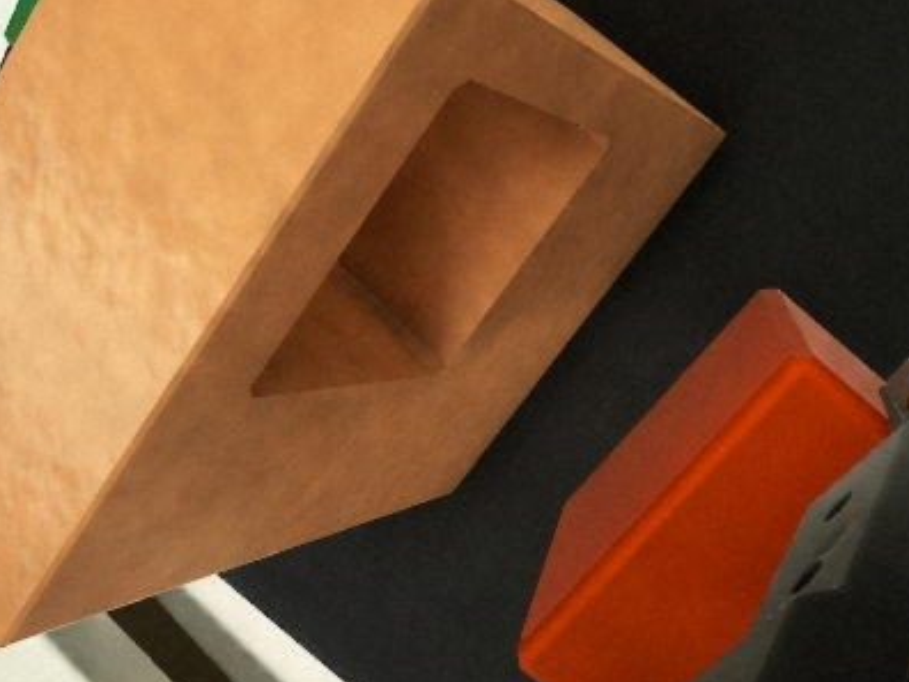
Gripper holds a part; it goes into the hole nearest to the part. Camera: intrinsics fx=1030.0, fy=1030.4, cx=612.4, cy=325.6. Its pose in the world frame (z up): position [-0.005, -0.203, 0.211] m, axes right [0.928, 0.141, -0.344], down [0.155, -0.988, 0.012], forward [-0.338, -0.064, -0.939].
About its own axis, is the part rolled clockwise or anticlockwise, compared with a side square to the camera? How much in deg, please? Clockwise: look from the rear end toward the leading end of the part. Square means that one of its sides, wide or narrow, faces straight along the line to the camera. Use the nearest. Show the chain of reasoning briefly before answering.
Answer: Across its leading end, its midline runs from [537, 571] to [779, 308]
Square to the camera, that would run from [535, 587] to [771, 304]
So it's rolled about 15° anticlockwise
So: Anticlockwise, 15°

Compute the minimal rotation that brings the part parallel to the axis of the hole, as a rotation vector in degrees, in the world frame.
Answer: [-10, -16, 4]

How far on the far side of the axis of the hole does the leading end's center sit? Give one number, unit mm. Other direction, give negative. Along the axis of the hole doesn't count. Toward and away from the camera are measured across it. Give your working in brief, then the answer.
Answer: Leading end at [654, 444], hole at [449, 254]
Gap along the axis ≈ 41.3 mm
Pushed straight in, it lands at [443, 251]
Its miss has a component of 6.4 px nearer to the camera
Scale that way ≈ 2.89 px/mm
Offset = 6.4 / 2.89 = 2.2 mm
So: -2.2

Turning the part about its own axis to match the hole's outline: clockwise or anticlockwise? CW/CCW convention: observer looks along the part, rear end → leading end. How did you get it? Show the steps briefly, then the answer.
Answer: Across its leading end, its midline runs from [537, 571] to [779, 308]
Matched to the hole, that would run from [539, 567] to [780, 310]
So it's rolled about 3° clockwise
So: Anticlockwise

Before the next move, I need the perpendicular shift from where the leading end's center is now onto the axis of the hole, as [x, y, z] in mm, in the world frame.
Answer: [-0.2, -0.3, -2.2]

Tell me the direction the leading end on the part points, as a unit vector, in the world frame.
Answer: [-0.78, 0.54, 0.32]

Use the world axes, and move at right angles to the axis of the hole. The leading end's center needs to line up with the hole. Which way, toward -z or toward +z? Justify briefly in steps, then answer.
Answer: Move toward the bottom of the picture ≈ -0.3 mm, along [-0.49, -0.82, 0.29]
Move further from the camera ≈ 2.2 mm, along [-0.15, -0.25, -0.96]
z: -0.3 × 0.29 + 2.2 × -0.96 = -2.2 mm
So: -z

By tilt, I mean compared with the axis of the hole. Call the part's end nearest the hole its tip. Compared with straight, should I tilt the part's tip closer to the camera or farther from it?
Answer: Farther from the camera.

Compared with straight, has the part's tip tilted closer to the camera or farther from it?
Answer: Closer to the camera.
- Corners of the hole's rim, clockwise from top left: [462, 75], [613, 140], [441, 374], [242, 399]
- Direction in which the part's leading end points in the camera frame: [-0.76, -0.65, -0.07]
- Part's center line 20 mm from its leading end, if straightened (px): [768, 548]
